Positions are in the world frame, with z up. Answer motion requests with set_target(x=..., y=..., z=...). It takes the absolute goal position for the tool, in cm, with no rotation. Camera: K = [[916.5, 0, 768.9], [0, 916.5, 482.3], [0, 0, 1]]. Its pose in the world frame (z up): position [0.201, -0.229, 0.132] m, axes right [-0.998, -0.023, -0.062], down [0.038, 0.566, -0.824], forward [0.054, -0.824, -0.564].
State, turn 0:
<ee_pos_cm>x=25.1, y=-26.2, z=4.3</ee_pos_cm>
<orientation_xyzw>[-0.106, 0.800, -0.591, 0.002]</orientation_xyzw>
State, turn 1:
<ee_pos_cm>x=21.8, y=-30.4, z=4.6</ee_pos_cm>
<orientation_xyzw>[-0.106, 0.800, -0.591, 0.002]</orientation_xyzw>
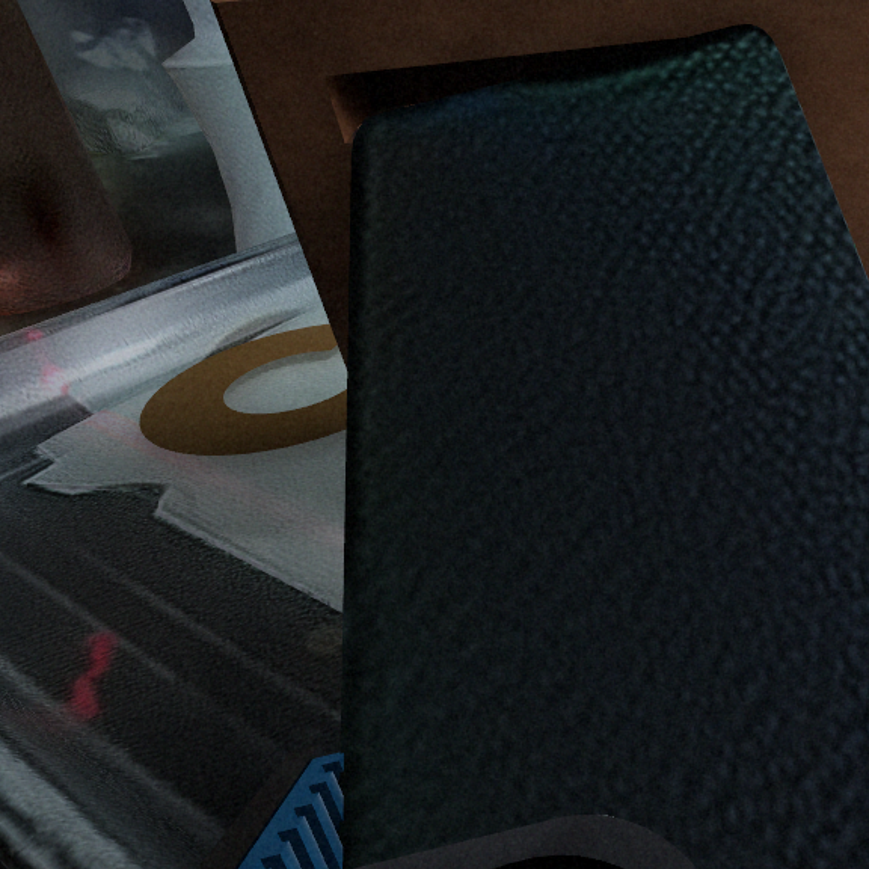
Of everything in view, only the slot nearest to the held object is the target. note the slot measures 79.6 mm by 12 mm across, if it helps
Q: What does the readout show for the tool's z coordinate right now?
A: 4.6
